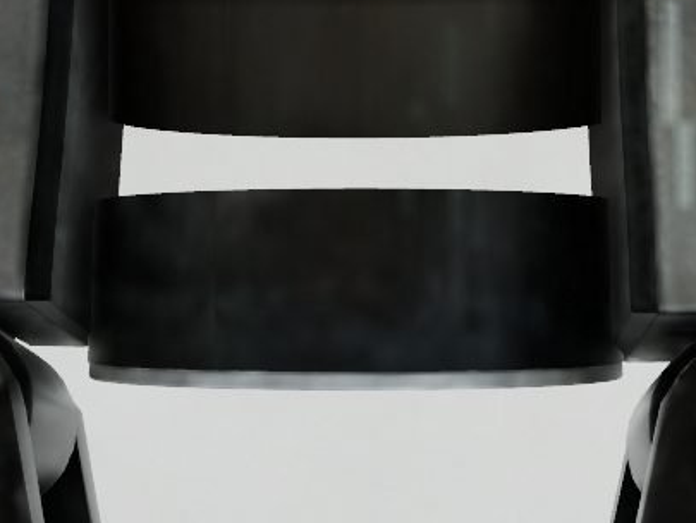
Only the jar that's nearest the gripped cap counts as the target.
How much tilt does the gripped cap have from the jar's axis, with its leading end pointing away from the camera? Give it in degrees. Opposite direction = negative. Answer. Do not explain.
10
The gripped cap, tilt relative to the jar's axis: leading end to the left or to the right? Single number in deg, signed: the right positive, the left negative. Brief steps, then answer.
Leading end at (354, 204)
10 mm back along its center line: (355, 336)
If it were straight, that would be at (356, 333)
The difference has a component of 1.1 px to the left
At about 13.01 px/mm, that's 1.1 / 13.01 = 0.1 mm
Its rear end leans asin(0.1 / 10) = 1° that way, so its leading end points to the right
Final answer: 1
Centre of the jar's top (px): (360, 115)
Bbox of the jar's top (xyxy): [106, 98, 611, 138]
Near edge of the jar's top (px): (361, 139)
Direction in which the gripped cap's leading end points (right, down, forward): [0.00, -0.99, 0.17]
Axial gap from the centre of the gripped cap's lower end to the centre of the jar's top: 6.5 mm
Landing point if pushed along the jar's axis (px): (354, 120)
